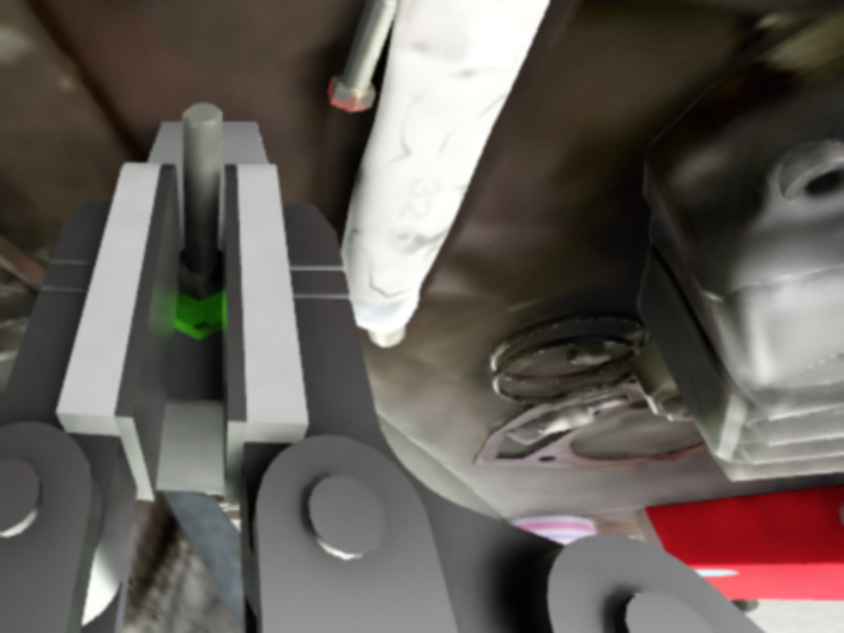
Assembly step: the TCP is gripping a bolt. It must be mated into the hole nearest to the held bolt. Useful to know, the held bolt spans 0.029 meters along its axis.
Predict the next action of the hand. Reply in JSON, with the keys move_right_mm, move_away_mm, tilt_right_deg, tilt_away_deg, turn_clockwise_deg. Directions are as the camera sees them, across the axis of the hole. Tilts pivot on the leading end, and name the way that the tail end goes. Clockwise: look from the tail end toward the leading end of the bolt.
{"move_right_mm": -0.1, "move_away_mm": -2.0, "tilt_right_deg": -1, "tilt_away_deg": -5, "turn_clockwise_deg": 0}

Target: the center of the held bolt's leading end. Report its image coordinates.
(200, 281)

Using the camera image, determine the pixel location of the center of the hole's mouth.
(200, 294)

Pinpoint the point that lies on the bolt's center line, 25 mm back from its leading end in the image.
(199, 147)

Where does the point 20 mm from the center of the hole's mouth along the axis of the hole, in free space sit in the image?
(197, 203)

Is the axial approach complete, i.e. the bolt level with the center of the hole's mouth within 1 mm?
yes

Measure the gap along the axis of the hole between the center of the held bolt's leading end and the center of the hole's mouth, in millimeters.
0.9 mm

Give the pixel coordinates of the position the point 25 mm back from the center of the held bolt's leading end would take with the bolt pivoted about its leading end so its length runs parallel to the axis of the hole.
(196, 157)

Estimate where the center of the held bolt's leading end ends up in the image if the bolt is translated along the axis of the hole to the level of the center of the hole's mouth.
(200, 284)

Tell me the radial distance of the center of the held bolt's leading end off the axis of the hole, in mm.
2.0 mm
